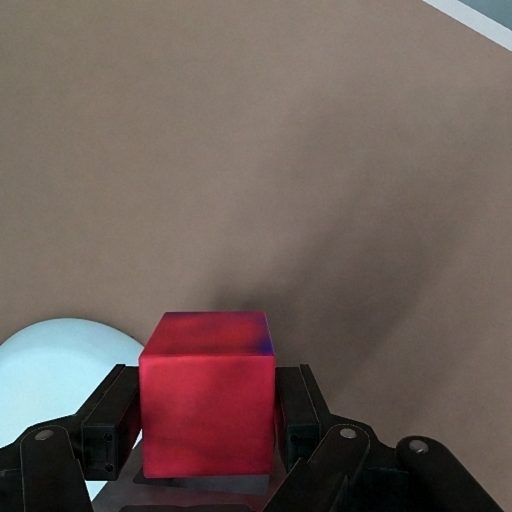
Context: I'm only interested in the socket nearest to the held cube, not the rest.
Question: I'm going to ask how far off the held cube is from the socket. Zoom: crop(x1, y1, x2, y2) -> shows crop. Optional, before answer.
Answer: crop(50, 212, 350, 512)
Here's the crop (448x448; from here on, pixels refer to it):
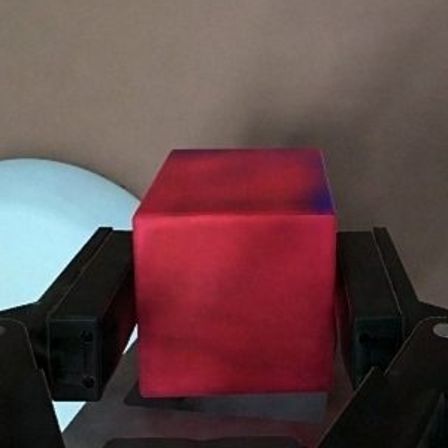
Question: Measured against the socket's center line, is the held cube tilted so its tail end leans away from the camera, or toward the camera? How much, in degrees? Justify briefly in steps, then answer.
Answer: If it were straight, the held cube would be seen about 59° from end-on
It's seen about 55° from end-on
Its tail end leans 59 - 55 = 4° toward the camera, so its leading end points away from the camera
Answer: 4° toward
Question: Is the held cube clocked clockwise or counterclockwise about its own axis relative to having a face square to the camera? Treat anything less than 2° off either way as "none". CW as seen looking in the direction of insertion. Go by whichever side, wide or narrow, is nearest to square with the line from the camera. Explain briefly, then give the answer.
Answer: Across its leading end, its midline runs from (159, 336) to (325, 332)
Square to the camera, that would run from (158, 339) to (324, 329)
So it's rolled about 4° clockwise
Answer: Clockwise
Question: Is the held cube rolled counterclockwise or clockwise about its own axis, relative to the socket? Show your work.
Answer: Across its leading end, its midline runs from (159, 336) to (325, 332)
Matched to the socket, that would run from (164, 325) to (324, 343)
So it's rolled about 12° counterclockwise
Answer: Counterclockwise
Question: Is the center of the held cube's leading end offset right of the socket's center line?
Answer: No
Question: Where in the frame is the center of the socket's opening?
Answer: (246, 349)
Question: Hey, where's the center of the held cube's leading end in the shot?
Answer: (242, 334)
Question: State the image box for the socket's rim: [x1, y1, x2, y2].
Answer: [120, 298, 343, 423]
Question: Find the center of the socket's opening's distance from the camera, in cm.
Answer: 19.0 cm
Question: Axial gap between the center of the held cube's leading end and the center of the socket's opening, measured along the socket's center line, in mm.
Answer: 4.9 mm
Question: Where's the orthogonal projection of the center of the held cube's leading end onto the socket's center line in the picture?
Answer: (246, 334)
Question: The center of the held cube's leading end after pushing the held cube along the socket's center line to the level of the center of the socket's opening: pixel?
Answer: (243, 350)
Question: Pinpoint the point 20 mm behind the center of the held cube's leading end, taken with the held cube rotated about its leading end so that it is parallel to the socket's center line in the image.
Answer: (240, 269)
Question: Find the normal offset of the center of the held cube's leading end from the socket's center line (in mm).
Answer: 1.0
